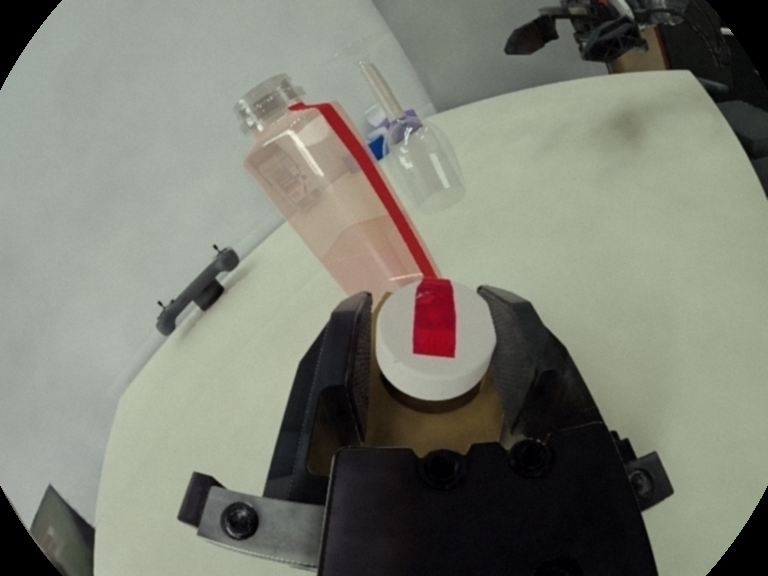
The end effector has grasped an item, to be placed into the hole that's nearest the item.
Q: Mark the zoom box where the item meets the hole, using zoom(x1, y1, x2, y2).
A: zoom(320, 270, 530, 480)
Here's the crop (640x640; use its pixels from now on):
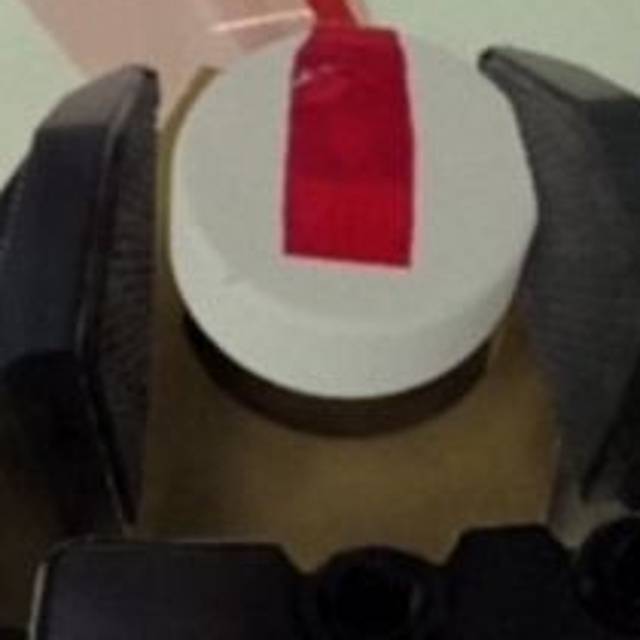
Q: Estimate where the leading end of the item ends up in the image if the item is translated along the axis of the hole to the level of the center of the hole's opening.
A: [338, 291]
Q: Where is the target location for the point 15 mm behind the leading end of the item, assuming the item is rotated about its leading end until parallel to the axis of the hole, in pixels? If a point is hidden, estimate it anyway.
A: [361, 140]
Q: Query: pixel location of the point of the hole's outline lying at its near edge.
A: [319, 436]
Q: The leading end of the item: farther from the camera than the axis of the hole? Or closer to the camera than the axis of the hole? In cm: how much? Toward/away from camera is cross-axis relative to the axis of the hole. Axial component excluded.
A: closer, 0.07 cm
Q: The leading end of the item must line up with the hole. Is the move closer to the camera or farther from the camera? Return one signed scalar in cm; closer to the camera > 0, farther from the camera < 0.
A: -0.07
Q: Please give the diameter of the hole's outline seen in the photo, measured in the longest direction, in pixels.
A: 328 px
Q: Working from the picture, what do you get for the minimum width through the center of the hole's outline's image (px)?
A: 271 px
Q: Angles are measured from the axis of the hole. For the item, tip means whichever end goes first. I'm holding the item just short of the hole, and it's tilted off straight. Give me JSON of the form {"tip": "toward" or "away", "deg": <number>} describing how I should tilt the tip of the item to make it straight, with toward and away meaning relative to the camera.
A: {"tip": "toward", "deg": 8}
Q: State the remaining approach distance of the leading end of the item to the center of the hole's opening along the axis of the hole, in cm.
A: 1.24 cm
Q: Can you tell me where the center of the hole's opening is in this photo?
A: [345, 288]
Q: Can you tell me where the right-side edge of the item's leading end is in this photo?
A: [520, 255]
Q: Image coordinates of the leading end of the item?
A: [348, 231]
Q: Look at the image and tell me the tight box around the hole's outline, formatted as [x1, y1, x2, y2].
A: [178, 166, 507, 437]
